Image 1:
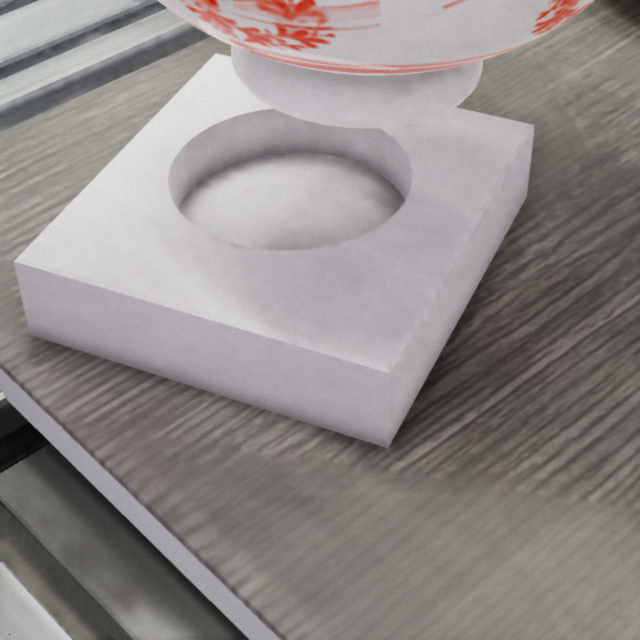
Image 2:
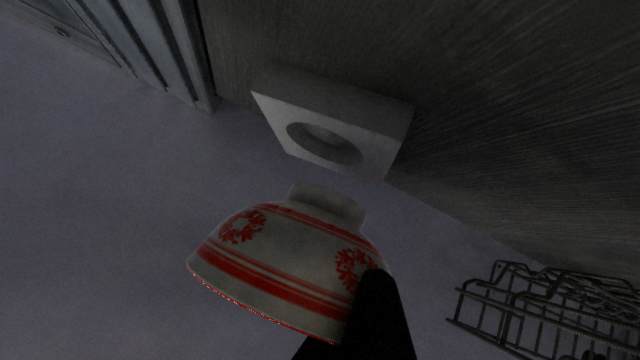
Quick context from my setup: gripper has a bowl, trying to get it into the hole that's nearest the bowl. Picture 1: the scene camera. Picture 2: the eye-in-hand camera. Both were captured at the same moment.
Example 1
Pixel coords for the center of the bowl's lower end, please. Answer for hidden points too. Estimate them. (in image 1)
(355, 68)
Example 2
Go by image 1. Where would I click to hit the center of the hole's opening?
(290, 173)
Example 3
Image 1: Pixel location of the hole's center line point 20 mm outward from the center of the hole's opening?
(287, 95)
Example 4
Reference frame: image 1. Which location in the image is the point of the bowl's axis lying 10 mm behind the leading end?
(358, 22)
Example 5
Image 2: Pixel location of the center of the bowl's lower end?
(329, 199)
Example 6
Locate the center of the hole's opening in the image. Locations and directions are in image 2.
(324, 145)
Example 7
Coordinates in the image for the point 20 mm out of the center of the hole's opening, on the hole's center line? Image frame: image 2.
(311, 173)
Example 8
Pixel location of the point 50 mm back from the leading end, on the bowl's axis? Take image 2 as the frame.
(297, 281)
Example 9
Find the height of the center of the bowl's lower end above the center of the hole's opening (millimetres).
30.9 mm
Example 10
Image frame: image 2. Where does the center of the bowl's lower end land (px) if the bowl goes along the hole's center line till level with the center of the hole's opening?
(347, 155)
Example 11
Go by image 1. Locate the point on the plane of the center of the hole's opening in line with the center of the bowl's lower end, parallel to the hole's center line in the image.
(355, 194)
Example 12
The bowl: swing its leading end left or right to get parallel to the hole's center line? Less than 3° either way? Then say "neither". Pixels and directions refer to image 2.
neither
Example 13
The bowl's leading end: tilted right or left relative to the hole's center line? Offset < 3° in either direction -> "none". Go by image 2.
none
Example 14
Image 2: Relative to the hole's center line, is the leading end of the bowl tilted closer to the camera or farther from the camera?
Farther
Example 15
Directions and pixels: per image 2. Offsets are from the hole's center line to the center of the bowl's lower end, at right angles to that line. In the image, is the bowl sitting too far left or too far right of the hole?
Right
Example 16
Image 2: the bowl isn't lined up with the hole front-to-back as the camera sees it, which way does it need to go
back, away from the camera
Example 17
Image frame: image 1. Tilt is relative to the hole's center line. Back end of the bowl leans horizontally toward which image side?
Right
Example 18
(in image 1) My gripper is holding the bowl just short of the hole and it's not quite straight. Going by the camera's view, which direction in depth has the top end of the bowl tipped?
Away from the camera
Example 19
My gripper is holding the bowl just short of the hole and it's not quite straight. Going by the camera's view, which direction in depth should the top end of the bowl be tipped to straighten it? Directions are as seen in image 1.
Toward the camera
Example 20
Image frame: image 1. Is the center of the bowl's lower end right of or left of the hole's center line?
Right
